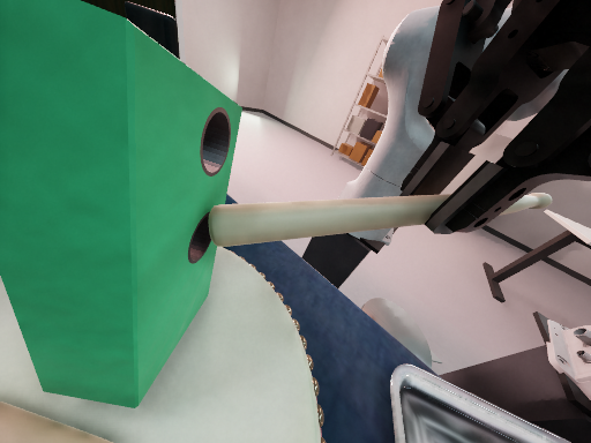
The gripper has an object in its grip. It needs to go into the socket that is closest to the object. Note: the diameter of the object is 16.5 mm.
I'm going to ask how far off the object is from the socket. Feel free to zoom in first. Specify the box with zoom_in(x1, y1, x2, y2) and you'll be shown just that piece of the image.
zoom_in(140, 110, 360, 330)
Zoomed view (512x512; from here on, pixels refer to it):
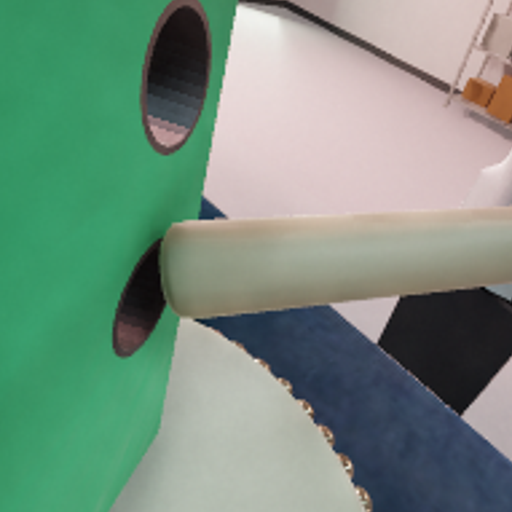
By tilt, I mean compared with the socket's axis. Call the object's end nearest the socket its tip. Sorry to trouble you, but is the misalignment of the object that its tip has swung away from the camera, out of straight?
No
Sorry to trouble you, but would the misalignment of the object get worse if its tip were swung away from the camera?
No
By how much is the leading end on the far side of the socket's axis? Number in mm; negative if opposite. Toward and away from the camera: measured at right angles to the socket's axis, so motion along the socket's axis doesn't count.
-5.4
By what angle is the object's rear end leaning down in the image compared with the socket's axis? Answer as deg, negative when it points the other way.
-23
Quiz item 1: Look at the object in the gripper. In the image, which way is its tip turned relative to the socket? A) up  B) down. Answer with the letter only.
B
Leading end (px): (165, 272)
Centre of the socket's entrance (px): (148, 296)
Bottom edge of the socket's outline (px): (127, 350)
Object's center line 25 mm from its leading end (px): (314, 260)
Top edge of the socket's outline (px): (168, 245)
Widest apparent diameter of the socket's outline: 114 px
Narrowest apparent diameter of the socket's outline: 40 px
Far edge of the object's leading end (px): (172, 277)
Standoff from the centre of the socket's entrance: 2.9 mm
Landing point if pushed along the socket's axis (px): (147, 266)
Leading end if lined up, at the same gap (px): (165, 301)
